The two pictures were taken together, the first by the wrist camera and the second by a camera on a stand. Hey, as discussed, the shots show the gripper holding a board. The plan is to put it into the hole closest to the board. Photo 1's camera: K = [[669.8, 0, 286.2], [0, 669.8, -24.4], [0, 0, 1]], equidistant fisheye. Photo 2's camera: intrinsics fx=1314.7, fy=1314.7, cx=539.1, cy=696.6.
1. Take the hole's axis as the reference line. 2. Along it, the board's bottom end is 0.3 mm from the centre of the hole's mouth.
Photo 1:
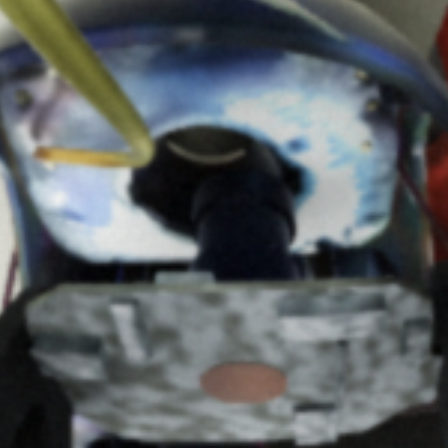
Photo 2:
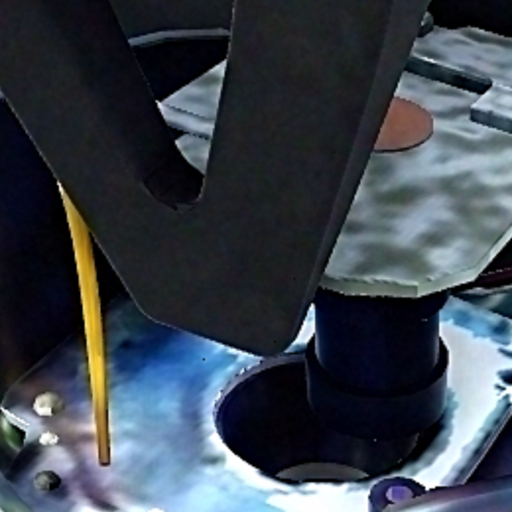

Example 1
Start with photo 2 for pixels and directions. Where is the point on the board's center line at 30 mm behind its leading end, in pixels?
(377, 155)
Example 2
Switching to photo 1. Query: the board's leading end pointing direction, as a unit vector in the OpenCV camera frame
[-0.04, -0.43, 0.90]
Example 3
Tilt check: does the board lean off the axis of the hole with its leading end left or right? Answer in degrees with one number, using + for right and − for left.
+1
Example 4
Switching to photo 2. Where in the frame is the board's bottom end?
(377, 399)
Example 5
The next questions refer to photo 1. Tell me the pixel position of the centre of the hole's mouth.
(206, 184)
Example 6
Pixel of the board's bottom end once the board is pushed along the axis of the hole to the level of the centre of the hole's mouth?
(243, 202)
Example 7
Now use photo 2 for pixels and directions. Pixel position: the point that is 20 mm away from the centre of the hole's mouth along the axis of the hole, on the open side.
(317, 257)
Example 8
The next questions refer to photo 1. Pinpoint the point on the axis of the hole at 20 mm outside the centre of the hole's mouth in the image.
(202, 284)
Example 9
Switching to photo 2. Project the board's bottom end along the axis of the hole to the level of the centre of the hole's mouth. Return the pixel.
(377, 401)
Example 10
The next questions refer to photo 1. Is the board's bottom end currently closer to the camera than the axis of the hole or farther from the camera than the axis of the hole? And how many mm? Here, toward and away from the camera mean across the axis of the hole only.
farther, 4 mm
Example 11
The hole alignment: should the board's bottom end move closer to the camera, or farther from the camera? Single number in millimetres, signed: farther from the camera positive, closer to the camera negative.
-4
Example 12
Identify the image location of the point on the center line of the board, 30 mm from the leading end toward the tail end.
(243, 362)
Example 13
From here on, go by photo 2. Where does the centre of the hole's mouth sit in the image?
(320, 413)
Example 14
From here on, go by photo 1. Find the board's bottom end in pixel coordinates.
(244, 203)
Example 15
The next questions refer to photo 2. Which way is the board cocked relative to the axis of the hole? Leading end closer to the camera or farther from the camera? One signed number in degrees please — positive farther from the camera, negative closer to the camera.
+1
